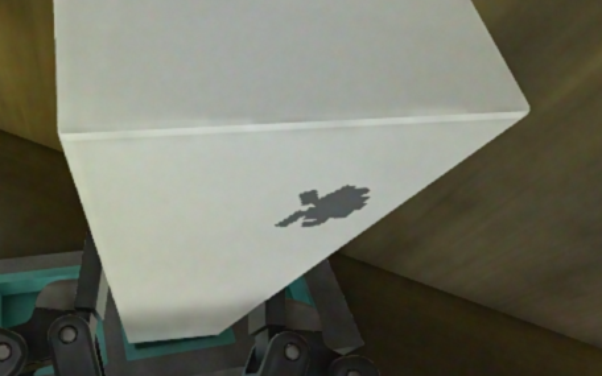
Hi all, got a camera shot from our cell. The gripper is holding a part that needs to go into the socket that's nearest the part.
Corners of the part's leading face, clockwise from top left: (121, 258), (207, 252), (218, 334), (126, 343)
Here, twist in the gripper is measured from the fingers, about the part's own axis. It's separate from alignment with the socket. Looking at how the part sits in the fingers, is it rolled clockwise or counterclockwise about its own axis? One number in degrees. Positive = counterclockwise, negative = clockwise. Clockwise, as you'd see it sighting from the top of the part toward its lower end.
+10
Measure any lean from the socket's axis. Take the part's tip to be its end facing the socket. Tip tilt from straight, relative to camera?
10° away from the camera.
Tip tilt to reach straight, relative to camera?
10° toward the camera.
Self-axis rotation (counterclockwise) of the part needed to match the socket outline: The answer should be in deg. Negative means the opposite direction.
+4
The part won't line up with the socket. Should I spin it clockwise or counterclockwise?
Spin it 4° counterclockwise.
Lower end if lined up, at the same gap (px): (172, 297)
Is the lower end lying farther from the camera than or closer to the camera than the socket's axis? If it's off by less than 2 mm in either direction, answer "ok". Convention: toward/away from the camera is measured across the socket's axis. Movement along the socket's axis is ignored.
ok
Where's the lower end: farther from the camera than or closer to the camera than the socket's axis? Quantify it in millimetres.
0.2 mm farther
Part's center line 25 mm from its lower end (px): (171, 283)
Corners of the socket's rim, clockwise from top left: (121, 268), (204, 258), (224, 335), (133, 350)
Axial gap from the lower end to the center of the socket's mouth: 5.2 mm
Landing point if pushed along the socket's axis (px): (167, 299)
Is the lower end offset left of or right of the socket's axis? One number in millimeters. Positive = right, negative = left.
-2.2
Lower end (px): (168, 295)
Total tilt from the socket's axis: 10°
